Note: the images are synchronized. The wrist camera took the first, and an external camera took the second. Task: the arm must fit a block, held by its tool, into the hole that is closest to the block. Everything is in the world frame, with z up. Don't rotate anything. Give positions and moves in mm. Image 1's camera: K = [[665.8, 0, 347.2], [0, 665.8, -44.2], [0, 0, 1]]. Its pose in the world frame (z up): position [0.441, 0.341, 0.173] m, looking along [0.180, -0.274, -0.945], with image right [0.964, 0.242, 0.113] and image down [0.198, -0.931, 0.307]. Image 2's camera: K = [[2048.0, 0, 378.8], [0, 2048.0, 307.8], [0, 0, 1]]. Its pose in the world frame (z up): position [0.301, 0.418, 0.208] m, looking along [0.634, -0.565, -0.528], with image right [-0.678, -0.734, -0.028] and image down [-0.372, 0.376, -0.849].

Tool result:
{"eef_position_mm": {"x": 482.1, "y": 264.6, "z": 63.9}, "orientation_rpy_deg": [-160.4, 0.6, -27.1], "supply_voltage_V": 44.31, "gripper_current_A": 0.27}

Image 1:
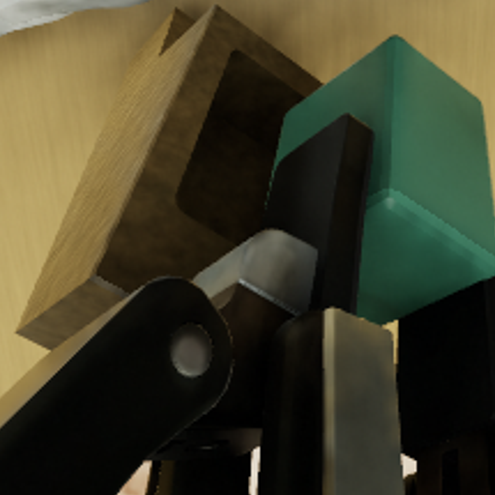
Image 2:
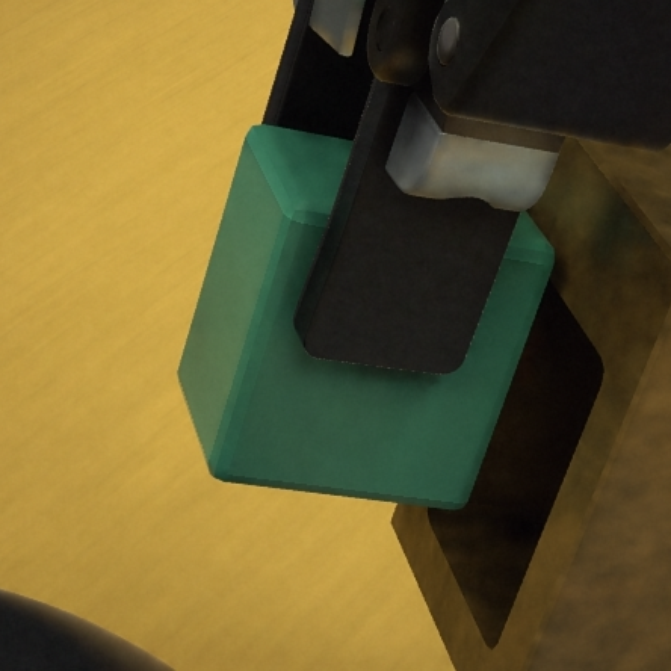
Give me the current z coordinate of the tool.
63.9
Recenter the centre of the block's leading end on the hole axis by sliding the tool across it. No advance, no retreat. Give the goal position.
{"x": 470.1, "y": 274.0, "z": 56.4}
